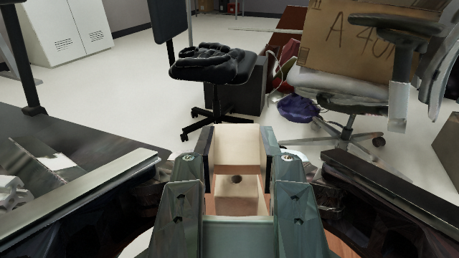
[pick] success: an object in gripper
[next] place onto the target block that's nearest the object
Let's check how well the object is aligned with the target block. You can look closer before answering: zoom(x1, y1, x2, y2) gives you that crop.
zoom(190, 100, 300, 210)
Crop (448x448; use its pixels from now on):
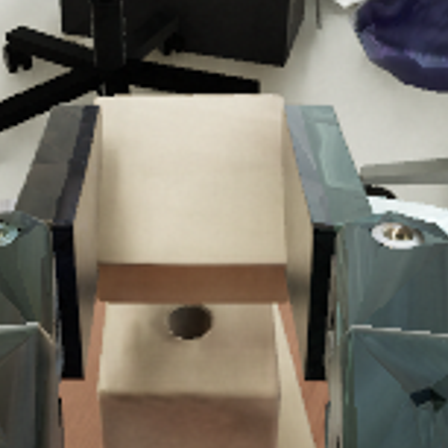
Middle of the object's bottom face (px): x=190, y=219
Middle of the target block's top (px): x=189, y=320
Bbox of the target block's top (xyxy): [96, 256, 283, 394]
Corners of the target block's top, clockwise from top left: x=109, y=256, x=270, y=258, x=283, y=394, x=96, y=391
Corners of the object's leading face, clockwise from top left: x=100, y=143, x=277, y=141, x=290, y=305, x=92, y=306
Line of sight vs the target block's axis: 43°
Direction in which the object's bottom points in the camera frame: [0.02, 0.56, 0.83]
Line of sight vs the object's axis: 28°
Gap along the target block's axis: 21.3 mm
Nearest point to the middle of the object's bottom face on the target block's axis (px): x=190, y=226
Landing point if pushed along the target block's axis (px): x=188, y=312

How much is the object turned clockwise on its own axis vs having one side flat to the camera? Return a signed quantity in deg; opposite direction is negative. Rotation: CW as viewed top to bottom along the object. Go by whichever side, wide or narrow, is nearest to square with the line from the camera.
-1

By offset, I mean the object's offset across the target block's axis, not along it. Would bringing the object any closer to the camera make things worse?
No

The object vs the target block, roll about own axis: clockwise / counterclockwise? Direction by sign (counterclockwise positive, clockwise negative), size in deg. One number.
1

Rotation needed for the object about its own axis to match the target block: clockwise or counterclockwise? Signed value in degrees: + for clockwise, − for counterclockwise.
1

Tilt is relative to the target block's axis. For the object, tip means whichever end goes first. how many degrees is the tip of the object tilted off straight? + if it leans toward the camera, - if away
-21°

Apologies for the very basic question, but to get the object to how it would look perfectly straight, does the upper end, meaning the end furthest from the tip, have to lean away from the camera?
Yes

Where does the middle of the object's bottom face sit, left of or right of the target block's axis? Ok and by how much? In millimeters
0.2 mm left

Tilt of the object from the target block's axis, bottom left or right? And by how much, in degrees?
0°
